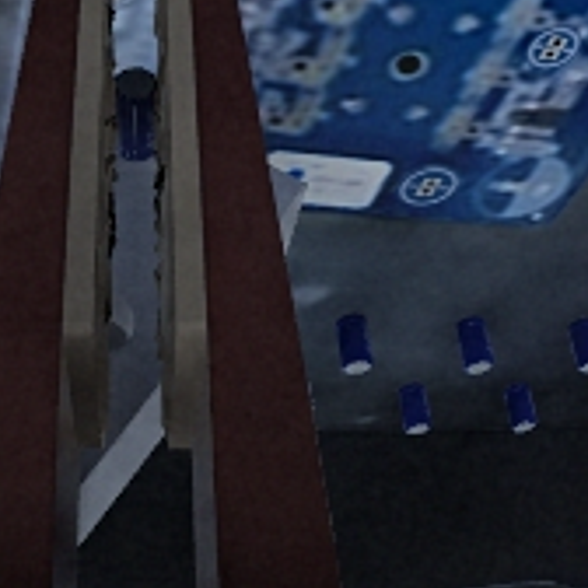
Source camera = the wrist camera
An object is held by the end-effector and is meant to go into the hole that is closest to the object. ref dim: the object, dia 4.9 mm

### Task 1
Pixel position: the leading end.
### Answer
[136, 146]
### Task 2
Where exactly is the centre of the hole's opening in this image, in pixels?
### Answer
[96, 321]
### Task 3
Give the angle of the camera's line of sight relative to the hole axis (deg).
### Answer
30°
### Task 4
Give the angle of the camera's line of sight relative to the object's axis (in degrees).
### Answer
35°
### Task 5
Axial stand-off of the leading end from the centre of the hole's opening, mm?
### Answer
20 mm
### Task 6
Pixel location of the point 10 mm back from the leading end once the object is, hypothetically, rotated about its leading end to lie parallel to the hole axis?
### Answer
[143, 82]
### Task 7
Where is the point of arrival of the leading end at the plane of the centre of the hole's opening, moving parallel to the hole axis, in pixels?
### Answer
[126, 249]
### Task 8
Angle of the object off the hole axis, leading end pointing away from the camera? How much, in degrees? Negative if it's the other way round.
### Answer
5
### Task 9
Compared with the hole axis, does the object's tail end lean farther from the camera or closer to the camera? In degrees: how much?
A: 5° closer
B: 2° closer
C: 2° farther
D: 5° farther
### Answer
A
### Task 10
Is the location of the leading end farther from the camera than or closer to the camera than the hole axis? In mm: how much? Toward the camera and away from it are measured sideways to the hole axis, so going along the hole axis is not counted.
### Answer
farther, 11 mm
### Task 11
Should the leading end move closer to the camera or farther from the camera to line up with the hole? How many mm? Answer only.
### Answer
closer, 11 mm
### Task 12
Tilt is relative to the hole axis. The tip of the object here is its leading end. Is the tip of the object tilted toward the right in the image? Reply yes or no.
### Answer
yes
